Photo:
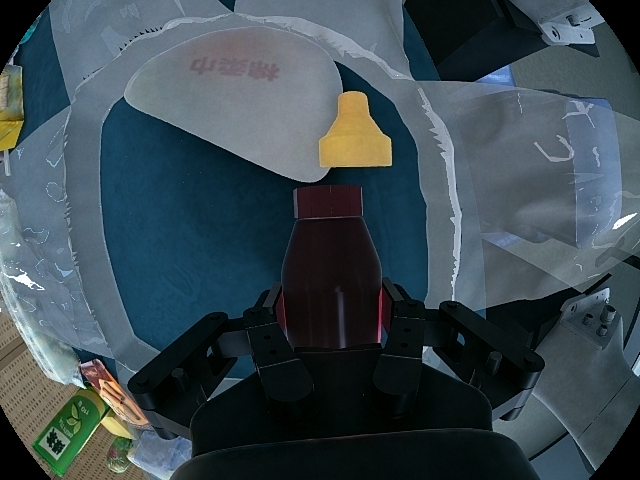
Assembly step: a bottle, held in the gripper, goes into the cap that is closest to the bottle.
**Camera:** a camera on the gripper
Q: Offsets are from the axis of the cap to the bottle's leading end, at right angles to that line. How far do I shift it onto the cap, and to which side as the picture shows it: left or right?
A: 16.4 mm to the right
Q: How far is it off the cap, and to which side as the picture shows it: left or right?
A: 16.4 mm to the left
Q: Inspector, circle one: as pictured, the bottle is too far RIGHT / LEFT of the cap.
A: Left
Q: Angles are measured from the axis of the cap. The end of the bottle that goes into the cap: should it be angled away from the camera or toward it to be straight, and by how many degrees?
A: Toward the camera, 9°
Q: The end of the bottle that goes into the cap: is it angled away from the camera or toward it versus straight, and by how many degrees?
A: Away from the camera, 9°
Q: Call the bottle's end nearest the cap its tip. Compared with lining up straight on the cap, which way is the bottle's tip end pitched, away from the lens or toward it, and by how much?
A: Away from the lens, 9°
